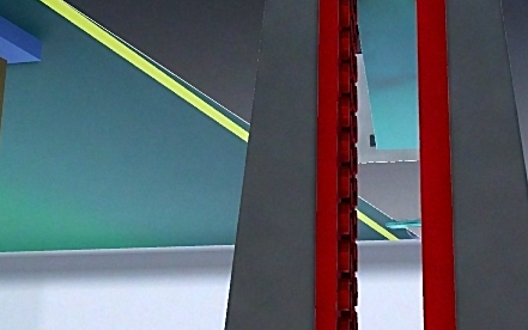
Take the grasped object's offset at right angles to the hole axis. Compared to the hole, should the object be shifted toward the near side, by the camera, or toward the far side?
Toward the far side, 4.4 mm.
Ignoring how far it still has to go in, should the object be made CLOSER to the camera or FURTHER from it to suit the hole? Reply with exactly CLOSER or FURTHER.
FURTHER
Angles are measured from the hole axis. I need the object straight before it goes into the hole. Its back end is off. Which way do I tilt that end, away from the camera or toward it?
Away from the camera.
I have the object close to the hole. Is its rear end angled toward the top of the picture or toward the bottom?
Top
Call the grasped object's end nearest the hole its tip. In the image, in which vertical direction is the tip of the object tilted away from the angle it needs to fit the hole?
Down
